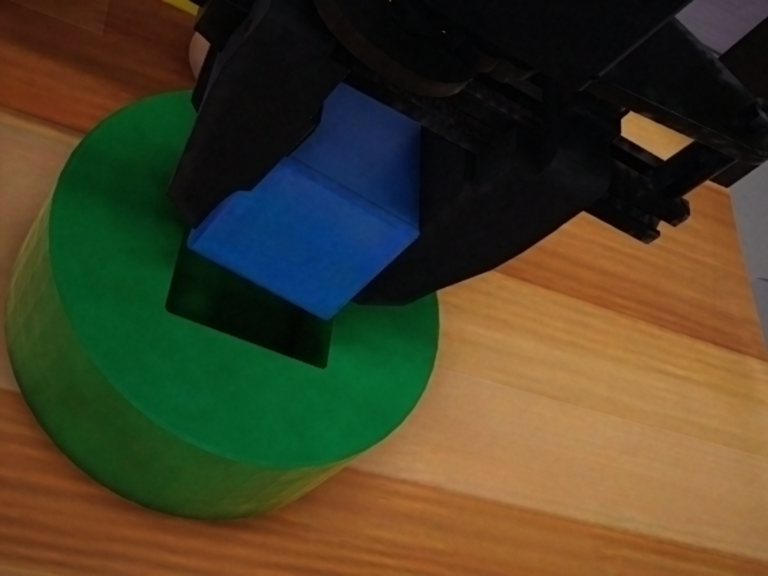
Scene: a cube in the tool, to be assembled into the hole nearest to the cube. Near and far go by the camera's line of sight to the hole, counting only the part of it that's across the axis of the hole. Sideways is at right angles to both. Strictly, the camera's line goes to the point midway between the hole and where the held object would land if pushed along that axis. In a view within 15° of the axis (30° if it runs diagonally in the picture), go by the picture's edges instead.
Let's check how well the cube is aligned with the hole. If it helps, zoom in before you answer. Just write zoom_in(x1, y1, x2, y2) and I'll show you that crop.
zoom_in(0, 150, 420, 570)
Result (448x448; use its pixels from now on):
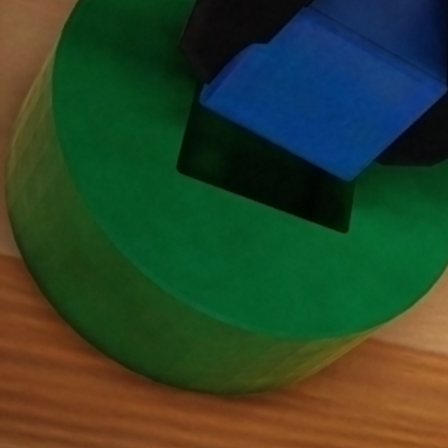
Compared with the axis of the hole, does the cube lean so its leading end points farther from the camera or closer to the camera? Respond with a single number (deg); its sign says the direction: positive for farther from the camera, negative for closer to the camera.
-6
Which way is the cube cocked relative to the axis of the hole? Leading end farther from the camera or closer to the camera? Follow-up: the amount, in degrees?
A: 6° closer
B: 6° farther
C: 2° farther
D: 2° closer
A
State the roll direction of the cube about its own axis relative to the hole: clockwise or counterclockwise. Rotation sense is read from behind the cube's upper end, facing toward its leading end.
Clockwise
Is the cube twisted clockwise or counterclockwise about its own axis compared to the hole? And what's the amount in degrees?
Clockwise, 6°
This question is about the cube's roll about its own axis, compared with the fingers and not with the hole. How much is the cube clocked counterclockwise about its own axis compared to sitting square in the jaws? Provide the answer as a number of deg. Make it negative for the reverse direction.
-6
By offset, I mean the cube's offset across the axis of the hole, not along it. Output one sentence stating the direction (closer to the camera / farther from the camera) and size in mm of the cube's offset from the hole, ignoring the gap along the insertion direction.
The cube is 3.7 mm farther from the camera.
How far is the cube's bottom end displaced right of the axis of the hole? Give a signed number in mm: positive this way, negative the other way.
-3.1
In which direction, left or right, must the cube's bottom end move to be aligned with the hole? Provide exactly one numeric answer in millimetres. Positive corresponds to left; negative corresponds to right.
-3.1
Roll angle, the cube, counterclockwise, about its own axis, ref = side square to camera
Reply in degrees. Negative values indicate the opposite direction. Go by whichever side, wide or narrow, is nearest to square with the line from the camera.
+19
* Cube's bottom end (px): [292, 80]
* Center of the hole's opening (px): [280, 121]
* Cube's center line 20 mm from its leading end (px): [353, 12]
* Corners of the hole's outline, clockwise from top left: [214, 12], [370, 79], [348, 235], [174, 171]
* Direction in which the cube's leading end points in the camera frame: [-0.56, 0.50, 0.66]
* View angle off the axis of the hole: 39°
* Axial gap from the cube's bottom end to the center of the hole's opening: 6.0 mm
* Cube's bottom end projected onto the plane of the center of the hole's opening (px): [277, 97]
